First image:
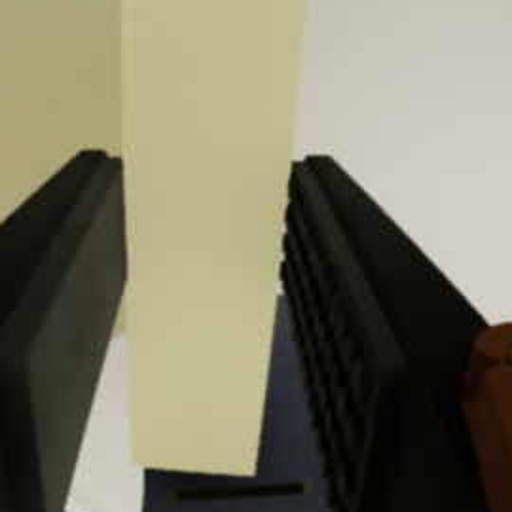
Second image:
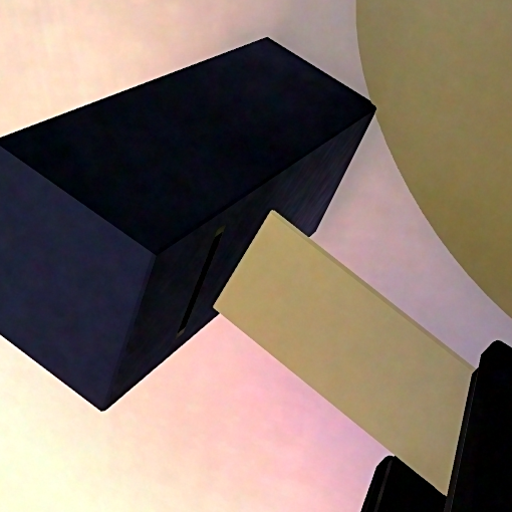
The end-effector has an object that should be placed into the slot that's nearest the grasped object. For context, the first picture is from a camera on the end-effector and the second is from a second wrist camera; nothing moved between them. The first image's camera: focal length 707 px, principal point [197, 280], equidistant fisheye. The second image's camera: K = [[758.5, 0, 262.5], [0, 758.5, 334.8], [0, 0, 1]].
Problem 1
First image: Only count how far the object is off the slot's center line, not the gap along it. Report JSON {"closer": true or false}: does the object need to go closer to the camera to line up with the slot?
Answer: {"closer": true}
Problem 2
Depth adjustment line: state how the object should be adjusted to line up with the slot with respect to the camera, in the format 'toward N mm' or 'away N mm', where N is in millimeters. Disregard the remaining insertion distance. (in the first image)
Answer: toward 2.3 mm
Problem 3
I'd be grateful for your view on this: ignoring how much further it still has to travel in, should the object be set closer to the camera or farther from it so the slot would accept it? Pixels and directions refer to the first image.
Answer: closer
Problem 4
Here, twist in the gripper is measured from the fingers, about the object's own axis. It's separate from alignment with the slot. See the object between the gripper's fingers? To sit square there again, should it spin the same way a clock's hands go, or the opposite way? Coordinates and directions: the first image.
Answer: It should spin the opposite way to a clock's hands, by 3°.
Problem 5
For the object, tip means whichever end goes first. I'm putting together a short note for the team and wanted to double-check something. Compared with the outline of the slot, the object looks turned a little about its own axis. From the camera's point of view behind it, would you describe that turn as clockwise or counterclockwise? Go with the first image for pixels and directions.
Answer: Clockwise
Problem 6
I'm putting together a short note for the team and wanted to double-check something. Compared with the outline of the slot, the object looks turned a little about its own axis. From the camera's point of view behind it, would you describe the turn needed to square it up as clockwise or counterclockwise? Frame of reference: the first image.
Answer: Counterclockwise
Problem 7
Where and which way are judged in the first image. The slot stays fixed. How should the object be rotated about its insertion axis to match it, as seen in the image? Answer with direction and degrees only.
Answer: counterclockwise 6 degrees
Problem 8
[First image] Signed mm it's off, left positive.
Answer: 9.2 mm
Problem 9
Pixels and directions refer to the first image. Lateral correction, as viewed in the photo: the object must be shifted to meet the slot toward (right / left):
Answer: Right
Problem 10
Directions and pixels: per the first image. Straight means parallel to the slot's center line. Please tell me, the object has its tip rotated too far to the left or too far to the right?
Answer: Too far to the left.
